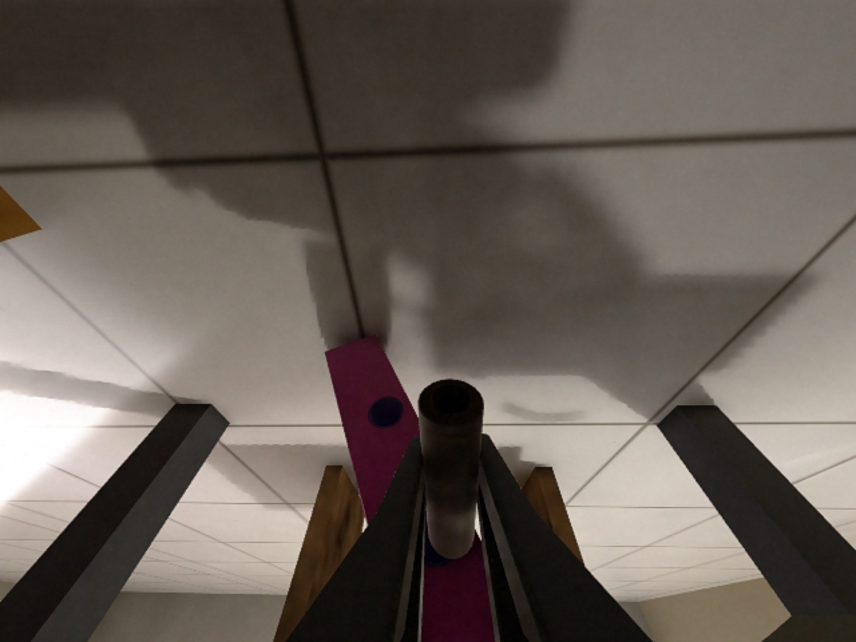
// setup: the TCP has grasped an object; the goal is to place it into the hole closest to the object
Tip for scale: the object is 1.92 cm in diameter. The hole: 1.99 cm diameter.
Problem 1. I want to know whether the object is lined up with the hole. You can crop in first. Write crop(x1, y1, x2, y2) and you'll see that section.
crop(330, 410, 550, 630)
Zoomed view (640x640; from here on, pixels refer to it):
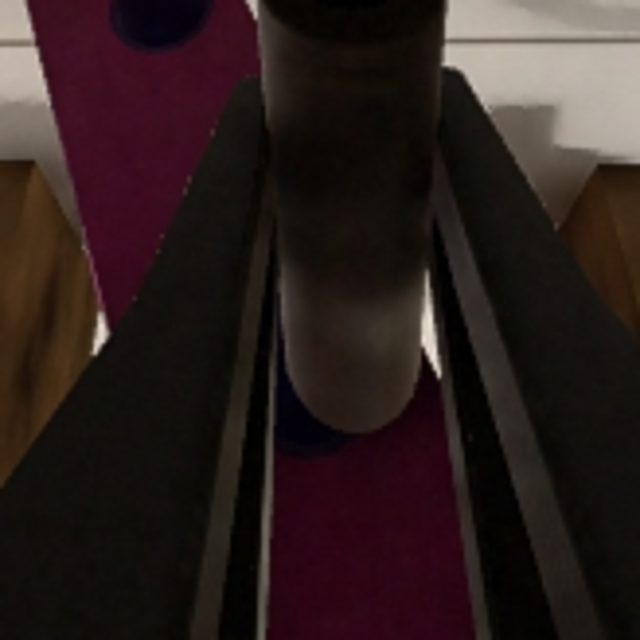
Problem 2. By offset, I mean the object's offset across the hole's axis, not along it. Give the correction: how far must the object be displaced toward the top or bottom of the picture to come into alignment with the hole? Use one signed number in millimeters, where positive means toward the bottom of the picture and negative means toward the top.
-1.2 mm
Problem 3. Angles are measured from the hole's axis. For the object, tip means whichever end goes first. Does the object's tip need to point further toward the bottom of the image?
No
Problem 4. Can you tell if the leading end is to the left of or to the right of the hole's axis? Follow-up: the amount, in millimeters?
Right, 6.9 mm
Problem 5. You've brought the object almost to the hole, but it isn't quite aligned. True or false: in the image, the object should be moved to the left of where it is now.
True
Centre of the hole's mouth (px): [305, 356]
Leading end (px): [352, 351]
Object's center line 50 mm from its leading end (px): [351, 127]
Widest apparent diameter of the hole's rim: 166 px
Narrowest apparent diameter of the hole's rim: 130 px
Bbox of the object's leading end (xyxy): [285, 278, 419, 437]
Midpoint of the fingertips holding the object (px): [348, 102]
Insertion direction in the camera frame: [0.04, 0.78, 0.63]
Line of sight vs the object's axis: 23°
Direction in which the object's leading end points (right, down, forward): [0.04, 0.89, 0.46]
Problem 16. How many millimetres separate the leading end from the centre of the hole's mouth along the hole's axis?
Can't tell exactly from nearly end-on: probably 5 to 21 mm. A look from the side would help.
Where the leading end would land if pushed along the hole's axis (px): [351, 365]
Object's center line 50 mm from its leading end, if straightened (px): [357, 224]
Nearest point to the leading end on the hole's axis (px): [304, 342]
